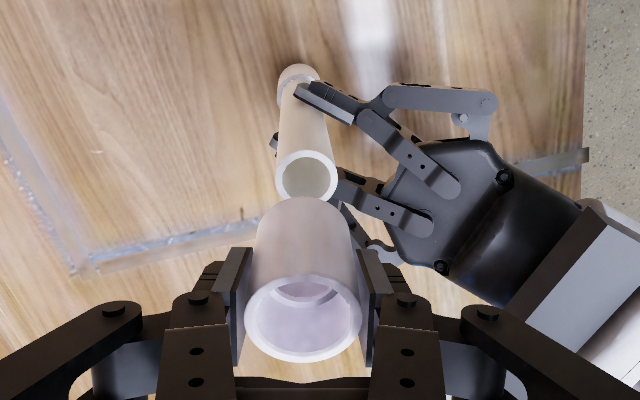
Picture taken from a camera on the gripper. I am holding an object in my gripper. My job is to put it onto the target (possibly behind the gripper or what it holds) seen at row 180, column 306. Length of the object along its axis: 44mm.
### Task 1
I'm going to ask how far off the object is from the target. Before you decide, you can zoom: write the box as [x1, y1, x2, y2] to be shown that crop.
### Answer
[180, 70, 470, 360]
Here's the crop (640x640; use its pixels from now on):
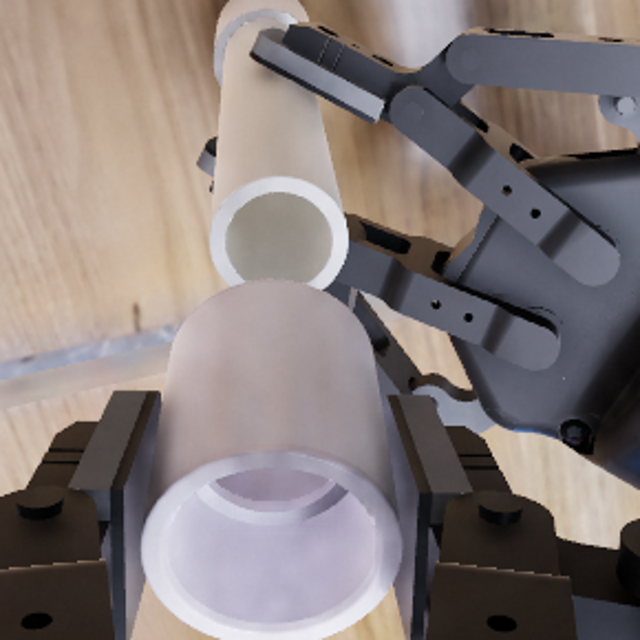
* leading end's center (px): [272, 367]
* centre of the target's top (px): [278, 243]
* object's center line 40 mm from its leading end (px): [272, 534]
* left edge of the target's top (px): [208, 246]
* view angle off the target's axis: 23.7 deg
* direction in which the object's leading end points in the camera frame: [-0.03, -0.48, 0.87]
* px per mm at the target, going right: 5.2
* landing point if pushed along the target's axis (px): [268, 279]
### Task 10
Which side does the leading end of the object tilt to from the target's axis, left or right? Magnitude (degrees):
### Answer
right, 1.3 deg
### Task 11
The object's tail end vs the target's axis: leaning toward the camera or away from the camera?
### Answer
away
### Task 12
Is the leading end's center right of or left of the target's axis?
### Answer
left
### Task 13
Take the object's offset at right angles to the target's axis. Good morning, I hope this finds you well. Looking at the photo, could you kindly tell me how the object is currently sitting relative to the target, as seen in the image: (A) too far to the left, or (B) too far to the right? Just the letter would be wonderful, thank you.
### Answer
A
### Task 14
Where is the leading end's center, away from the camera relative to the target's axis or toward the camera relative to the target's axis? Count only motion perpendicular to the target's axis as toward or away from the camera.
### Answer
away
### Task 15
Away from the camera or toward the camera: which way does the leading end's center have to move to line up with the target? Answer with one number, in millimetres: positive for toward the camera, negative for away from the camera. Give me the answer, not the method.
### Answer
7.6
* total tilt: 3.1 deg
